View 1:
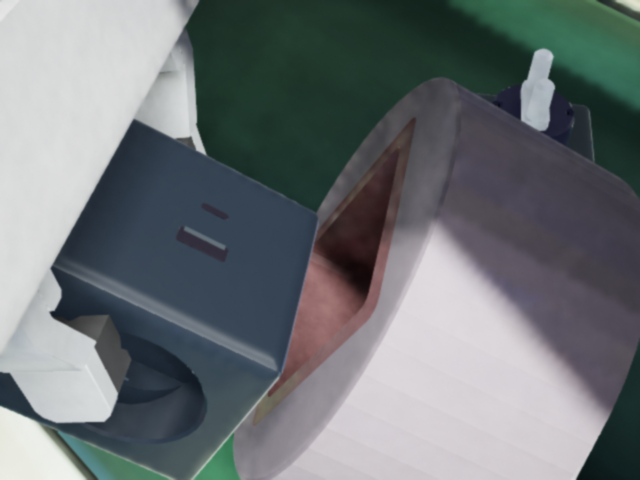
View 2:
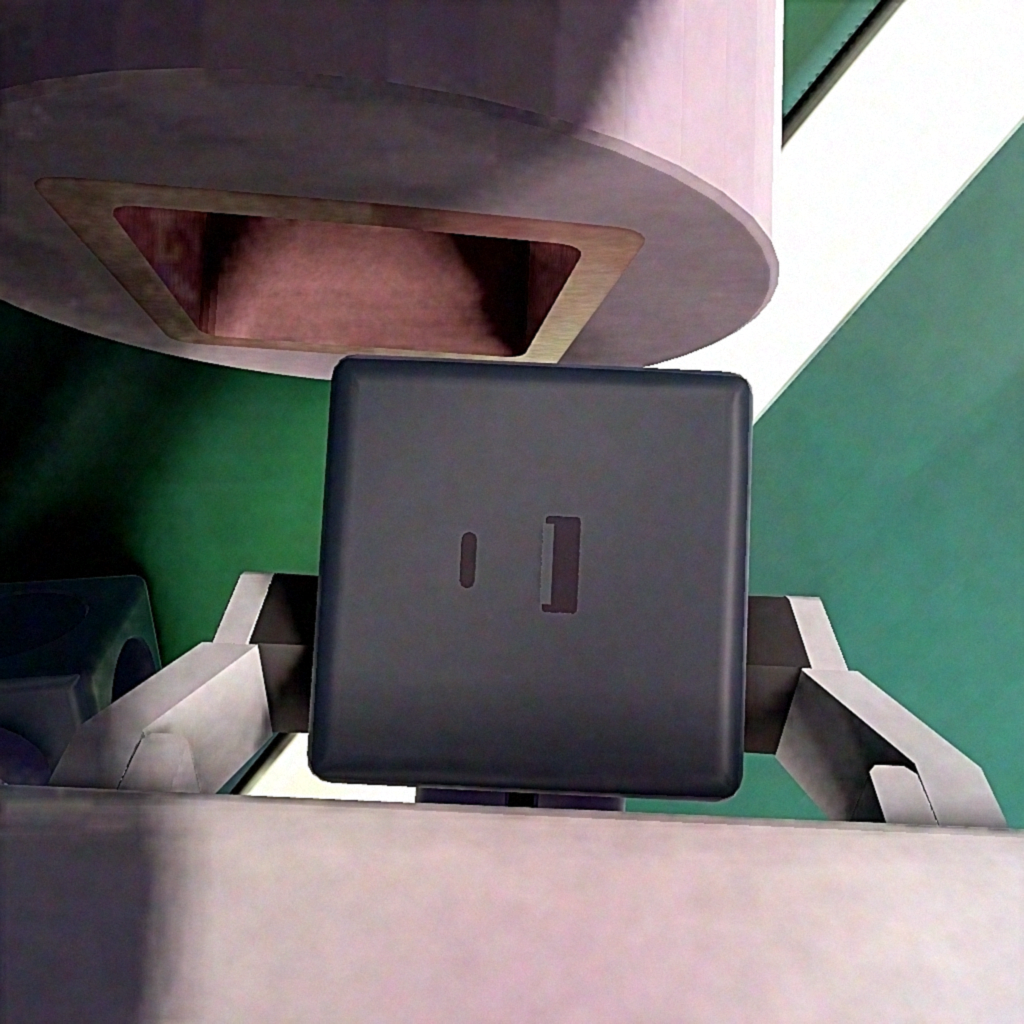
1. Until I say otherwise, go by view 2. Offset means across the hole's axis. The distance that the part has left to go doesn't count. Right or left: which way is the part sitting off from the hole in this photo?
right
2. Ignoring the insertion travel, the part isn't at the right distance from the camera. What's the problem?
It's too far from the camera.
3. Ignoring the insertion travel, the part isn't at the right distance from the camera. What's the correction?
Bring it closer to the camera.
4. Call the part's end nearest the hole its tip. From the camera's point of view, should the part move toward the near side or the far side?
Toward the near side.
